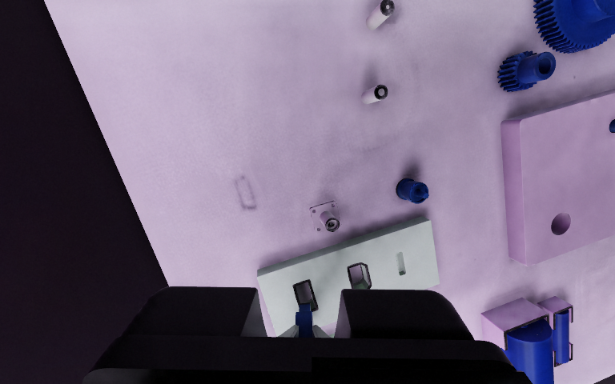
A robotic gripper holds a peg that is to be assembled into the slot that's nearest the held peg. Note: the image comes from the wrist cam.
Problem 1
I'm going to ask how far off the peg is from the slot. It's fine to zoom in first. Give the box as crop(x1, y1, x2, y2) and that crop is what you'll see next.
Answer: crop(250, 250, 350, 350)
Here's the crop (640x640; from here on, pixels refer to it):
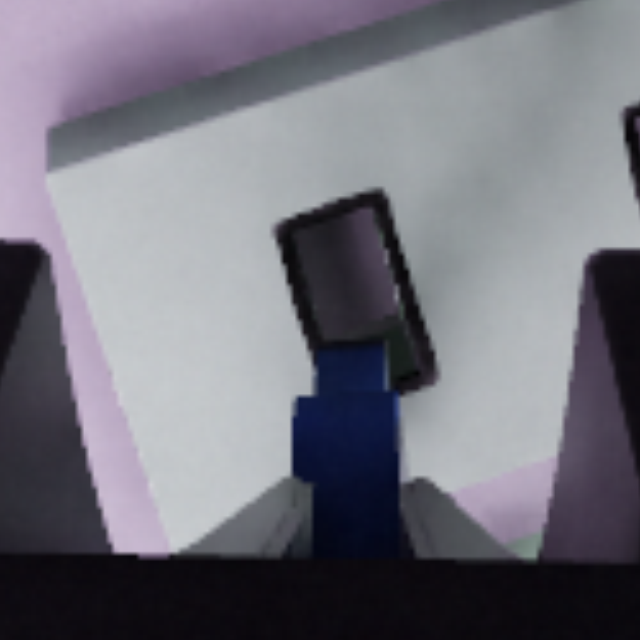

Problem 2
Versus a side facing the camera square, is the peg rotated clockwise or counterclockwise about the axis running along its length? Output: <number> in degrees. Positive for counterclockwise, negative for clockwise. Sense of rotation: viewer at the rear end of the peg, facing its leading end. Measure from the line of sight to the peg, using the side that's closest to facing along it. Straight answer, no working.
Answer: 7.8

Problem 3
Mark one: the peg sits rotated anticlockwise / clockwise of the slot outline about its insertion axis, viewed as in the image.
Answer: clockwise

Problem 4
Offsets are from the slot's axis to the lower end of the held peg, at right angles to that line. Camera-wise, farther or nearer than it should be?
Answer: Farther

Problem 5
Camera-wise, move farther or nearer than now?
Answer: Nearer

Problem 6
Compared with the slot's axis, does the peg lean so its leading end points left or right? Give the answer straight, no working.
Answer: right

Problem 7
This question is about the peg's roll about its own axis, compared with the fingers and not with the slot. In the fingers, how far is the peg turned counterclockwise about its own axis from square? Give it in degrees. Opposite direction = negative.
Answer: 6.6

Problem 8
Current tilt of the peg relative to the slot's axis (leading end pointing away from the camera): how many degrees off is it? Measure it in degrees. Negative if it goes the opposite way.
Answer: -1.2

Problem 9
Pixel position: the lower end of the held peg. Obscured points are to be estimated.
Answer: x=360, y=418

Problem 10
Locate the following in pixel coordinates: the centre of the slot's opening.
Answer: x=356, y=304

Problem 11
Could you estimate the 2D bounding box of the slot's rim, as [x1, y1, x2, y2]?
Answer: [288, 203, 422, 403]

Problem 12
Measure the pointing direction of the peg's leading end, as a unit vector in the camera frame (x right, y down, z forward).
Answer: [0.02, -0.28, 0.96]

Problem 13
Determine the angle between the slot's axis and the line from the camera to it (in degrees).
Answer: 35.2

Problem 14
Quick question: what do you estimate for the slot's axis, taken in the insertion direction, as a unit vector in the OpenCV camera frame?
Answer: [-0.19, -0.20, 0.96]

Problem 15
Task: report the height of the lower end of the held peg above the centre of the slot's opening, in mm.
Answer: 5.1

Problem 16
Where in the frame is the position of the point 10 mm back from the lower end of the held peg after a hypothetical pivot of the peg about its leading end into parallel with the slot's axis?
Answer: x=380, y=490

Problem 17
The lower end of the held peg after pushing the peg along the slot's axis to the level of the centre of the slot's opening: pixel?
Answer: x=351, y=385

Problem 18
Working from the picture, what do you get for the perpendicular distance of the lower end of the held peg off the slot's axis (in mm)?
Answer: 8.9
